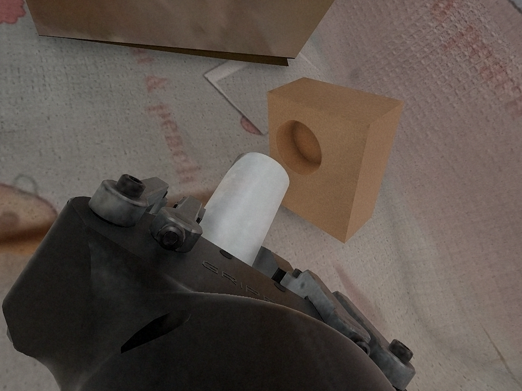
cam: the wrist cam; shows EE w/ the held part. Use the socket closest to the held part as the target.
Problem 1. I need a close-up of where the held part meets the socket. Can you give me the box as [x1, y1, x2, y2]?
[150, 40, 410, 300]
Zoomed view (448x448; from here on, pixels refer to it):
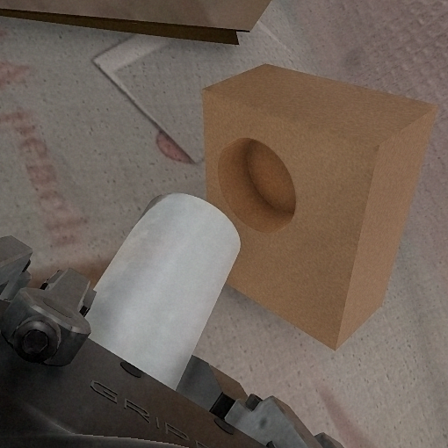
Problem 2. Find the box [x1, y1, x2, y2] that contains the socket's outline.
[217, 137, 295, 233]
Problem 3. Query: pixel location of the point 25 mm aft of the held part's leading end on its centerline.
(166, 277)
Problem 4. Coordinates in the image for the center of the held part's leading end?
(192, 231)
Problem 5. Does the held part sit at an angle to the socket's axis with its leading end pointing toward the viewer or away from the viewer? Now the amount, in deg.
8° away
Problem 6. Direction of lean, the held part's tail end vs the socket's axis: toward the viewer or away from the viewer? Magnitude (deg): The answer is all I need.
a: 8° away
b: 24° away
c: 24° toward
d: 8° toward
d
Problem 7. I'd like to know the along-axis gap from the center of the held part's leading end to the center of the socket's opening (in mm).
35.9
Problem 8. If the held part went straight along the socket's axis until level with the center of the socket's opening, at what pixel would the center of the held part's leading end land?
(250, 196)
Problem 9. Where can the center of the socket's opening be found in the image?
(254, 187)
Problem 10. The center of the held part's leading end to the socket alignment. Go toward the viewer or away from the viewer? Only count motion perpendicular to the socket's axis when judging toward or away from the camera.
Toward
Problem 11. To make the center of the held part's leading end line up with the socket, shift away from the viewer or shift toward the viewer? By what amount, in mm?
5.4 mm toward
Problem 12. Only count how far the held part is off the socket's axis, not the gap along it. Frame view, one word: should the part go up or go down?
up
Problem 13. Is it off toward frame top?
No
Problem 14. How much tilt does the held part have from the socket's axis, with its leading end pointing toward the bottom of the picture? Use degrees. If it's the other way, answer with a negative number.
-24
